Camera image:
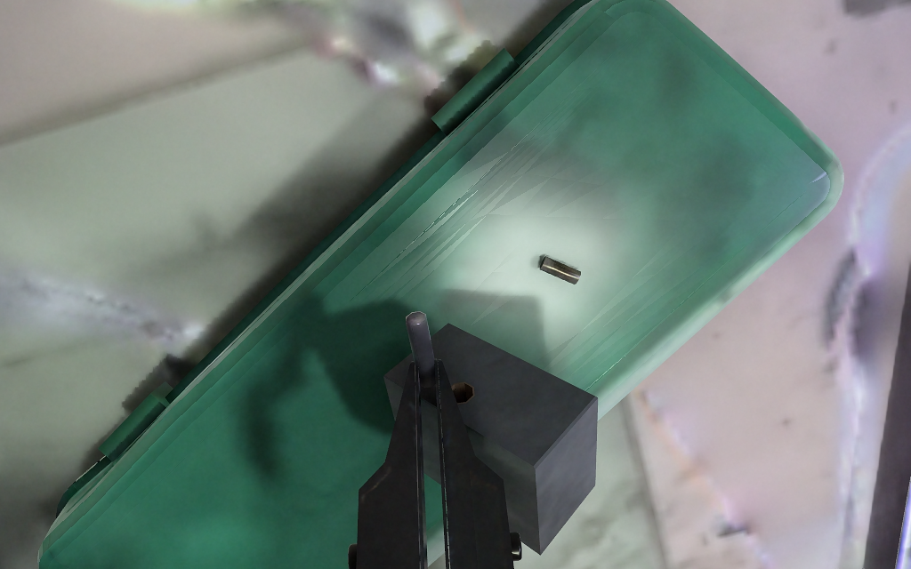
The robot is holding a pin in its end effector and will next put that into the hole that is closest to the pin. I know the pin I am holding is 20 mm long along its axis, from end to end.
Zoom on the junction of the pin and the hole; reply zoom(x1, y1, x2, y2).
zoom(360, 270, 510, 420)
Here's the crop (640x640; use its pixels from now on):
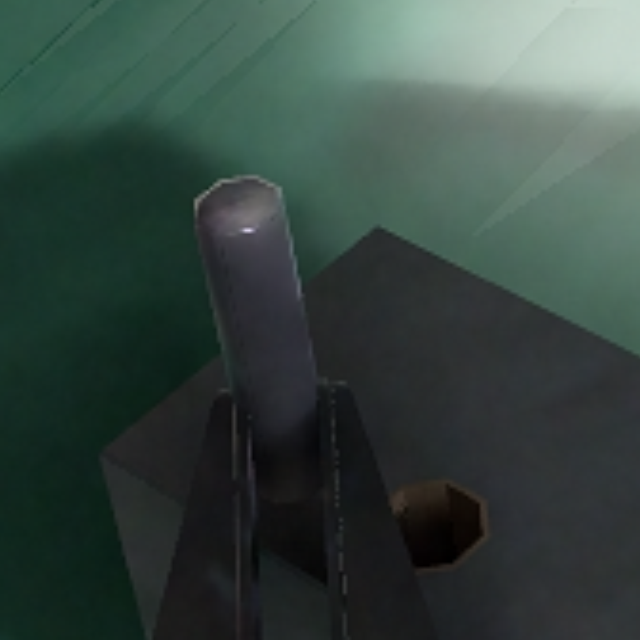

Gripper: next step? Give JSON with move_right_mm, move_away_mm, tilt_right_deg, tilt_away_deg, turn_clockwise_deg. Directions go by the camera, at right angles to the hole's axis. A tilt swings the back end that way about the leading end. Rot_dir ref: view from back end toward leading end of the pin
{"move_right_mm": 6.9, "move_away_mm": -1.6, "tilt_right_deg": 0, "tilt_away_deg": 0, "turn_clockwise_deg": 0}
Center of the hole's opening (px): (426, 526)
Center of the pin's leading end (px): (292, 474)
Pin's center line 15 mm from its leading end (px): (250, 274)
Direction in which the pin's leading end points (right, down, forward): [0.12, 0.79, 0.60]
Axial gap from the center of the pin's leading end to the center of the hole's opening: 4.2 mm
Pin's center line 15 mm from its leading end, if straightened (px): (252, 273)
